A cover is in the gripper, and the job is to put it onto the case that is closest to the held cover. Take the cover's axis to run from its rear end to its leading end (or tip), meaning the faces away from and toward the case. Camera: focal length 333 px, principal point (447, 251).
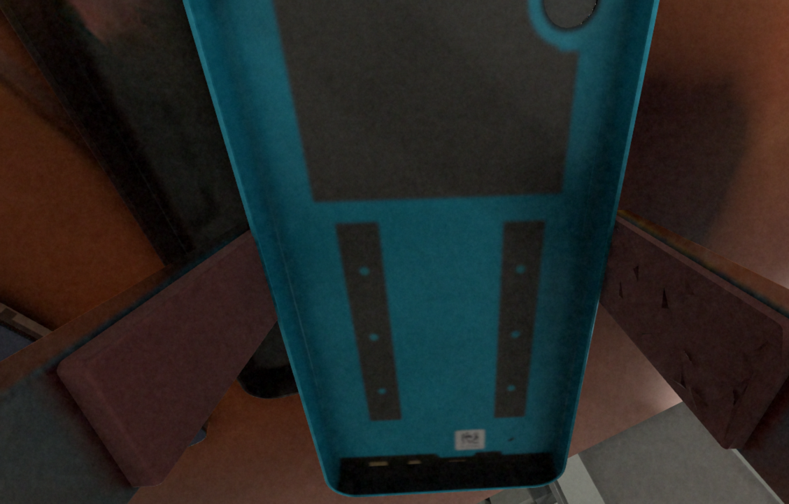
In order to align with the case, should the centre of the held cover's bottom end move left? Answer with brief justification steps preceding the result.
Leading end at (437, 257), case at (308, 217)
Gap along the axis ≈ 28.2 mm
Pushed straight on, it lands at (415, 204)
Its miss has a component of 107.4 px right
Scale that way ≈ 3.39 px/mm
Offset = 107.4 / 3.39 = 31.7 mm
=> Yes
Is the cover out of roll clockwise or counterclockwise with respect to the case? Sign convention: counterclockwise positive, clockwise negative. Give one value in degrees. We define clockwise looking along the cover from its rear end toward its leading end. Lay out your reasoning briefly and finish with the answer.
Across its leading end, its midline runs from (283, 263) to (588, 252)
Matched to the case, that would run from (282, 262) to (588, 253)
So it's rolled about 1° counterclockwise
=> 1
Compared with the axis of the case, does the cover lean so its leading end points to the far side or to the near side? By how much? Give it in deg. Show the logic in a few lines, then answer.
Leading end at (437, 257)
10 mm back along its center line: (437, 277)
If it were straight, that would be at (448, 284)
The difference has a component of 6.9 px to the near side
At about 3.34 px/mm, that's 6.9 / 3.34 = 2.1 mm
Its rear end leans asin(2.1 / 10) = 12° that way, so its leading end points to the far side
=> Far side, 12°
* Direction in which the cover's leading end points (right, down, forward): [-0.04, -0.42, 0.90]
